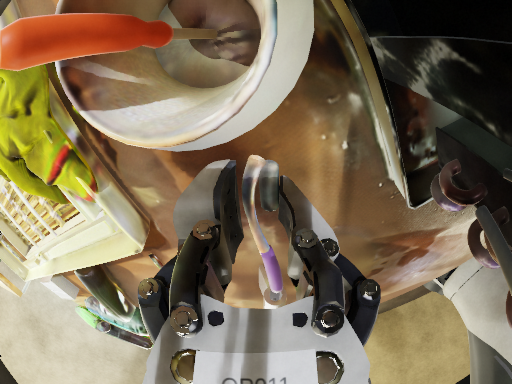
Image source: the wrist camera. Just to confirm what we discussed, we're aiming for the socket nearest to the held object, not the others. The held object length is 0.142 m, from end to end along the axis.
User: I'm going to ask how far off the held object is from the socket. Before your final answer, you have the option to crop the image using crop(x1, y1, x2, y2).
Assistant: crop(230, 240, 330, 340)
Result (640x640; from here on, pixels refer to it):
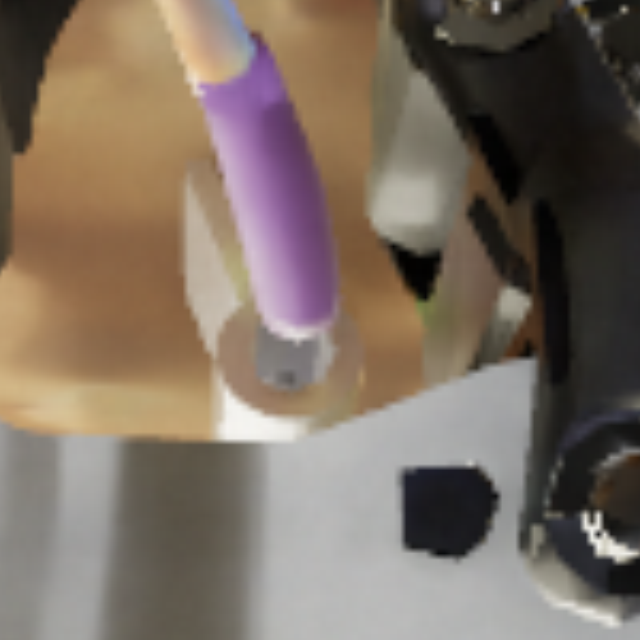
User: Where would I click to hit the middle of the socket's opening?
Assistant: (290, 352)
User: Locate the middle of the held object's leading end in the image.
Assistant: (299, 304)
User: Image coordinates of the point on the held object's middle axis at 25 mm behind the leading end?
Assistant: (284, 222)
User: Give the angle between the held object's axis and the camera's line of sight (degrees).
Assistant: 28
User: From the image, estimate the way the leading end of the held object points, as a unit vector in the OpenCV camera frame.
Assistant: [0.16, 0.77, 0.61]
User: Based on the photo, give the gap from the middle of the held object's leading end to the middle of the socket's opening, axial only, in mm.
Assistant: 21.5
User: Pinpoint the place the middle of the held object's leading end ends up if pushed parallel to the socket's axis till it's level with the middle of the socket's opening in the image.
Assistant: (291, 366)
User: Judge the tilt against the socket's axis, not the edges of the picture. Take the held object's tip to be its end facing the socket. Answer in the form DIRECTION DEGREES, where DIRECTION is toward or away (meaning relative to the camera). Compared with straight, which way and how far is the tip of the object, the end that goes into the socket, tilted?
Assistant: away 3
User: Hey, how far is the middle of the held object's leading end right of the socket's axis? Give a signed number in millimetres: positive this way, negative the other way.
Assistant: 0.5
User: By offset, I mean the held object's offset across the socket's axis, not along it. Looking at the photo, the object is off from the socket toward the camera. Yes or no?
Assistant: Yes
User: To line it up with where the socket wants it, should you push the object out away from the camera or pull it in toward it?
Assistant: Push out
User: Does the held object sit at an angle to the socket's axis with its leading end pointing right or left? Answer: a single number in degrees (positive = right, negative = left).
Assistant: 8
